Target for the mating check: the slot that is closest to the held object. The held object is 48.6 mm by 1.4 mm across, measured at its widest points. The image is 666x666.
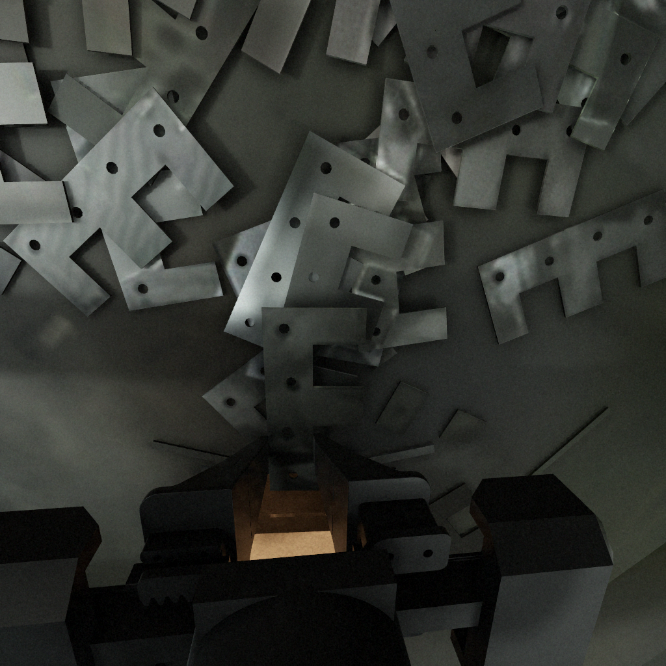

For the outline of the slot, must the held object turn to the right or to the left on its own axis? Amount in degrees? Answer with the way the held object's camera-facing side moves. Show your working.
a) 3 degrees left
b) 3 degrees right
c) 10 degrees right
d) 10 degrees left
Across its leading end, its midline runs from (270, 489) to (359, 489)
Matched to the slot, that would run from (270, 491) to (359, 487)
So it's rolled about 3° to the left
So: b
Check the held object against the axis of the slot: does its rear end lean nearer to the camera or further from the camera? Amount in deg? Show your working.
Leading end at (314, 489)
50 mm back along its center line: (314, 408)
If it were straight, that would be at (316, 409)
The difference has a component of 1.1 px further from the camera
At about 1.03 px/mm, that's 1.1 / 1.03 = 1.1 mm
Its rear end leans asin(1.1 / 50) = 1° that way, so its leading end points nearer to the camera
So: further, 1 degree
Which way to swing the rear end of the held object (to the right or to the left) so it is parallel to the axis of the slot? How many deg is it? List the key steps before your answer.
Leading end at (314, 489)
50 mm back along its center line: (314, 408)
If it were straight, that would be at (316, 409)
The difference has a component of 1.5 px to the left
At about 1.99 px/mm, that's 1.5 / 1.99 = 0.8 mm
Its rear end leans asin(0.8 / 50) = 1° that way, so its leading end points to the right
So: right, 1 degree
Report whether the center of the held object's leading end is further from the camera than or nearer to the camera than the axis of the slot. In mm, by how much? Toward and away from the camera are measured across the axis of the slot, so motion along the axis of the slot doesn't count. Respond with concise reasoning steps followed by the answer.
Leading end at (314, 489), slot at (315, 514)
Gap along the axis ≈ 11.5 mm
Pushed straight in, it lands at (314, 506)
Its miss has a component of 7.7 px further from the camera
Scale that way ≈ 1.41 px/mm
Offset = 7.7 / 1.41 = 5.5 mm
So: further, 5.5 mm
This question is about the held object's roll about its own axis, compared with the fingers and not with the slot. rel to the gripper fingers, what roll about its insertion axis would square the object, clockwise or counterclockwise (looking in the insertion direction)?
counterclockwise
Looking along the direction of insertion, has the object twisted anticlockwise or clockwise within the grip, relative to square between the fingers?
clockwise
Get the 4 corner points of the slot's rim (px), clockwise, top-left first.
(269, 514), (360, 510), (360, 514), (269, 517)
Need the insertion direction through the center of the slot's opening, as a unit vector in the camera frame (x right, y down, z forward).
[-0.03, 0.95, 0.32]
